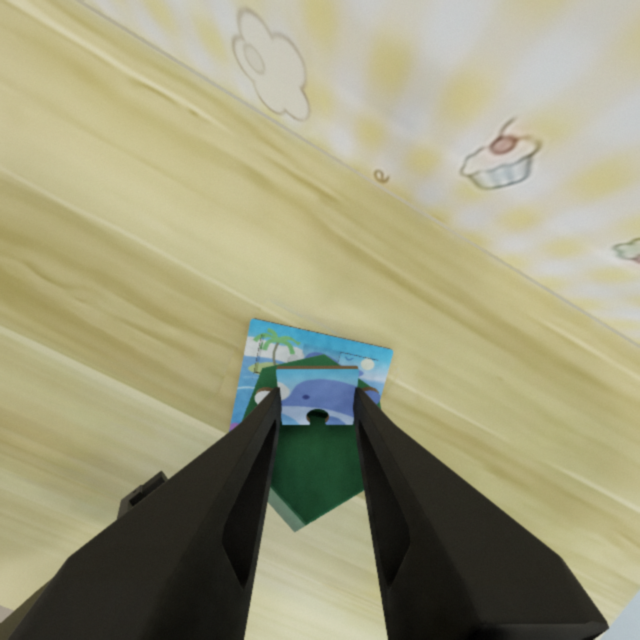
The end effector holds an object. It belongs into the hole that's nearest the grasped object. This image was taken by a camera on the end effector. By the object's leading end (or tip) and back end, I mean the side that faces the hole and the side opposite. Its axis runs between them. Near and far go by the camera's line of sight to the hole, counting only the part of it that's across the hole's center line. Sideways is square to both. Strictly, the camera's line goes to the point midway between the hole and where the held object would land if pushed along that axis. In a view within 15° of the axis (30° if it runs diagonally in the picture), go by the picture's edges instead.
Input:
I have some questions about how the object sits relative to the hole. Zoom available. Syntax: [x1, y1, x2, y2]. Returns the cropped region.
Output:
[170, 340, 410, 580]
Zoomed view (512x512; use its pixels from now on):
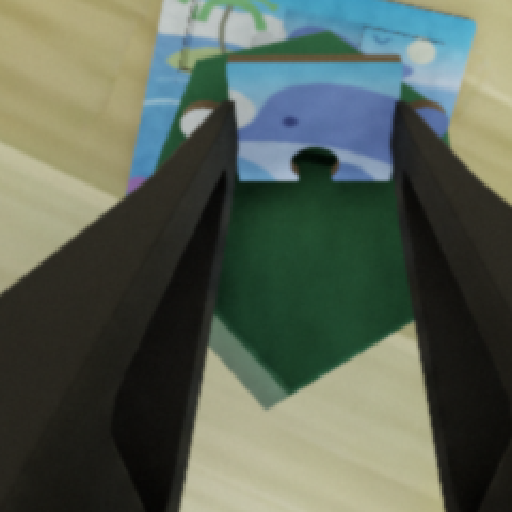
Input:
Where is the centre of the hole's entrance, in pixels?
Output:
(315, 158)
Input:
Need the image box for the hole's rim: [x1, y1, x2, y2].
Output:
[207, 131, 419, 184]
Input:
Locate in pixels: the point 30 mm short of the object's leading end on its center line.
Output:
(314, 90)
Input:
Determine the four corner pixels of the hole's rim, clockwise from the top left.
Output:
(210, 131), (418, 173), (419, 184), (207, 142)
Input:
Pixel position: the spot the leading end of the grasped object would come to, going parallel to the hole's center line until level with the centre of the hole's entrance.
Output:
(305, 197)
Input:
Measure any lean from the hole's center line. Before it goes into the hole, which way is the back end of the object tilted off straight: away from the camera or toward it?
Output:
The back end is tilted 9° away from the camera.
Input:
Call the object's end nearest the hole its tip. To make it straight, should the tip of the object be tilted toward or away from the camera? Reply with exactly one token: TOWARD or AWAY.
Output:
AWAY
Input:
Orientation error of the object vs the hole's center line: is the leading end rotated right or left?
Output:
right
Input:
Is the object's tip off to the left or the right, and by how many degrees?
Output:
The right, 16°
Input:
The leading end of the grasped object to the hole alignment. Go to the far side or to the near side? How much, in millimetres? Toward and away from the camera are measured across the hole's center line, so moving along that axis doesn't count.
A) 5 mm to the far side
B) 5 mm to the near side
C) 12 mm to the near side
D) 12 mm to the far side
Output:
D
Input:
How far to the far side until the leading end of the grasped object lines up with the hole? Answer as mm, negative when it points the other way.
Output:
12
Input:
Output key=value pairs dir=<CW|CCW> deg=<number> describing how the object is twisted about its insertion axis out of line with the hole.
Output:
dir=CCW deg=5
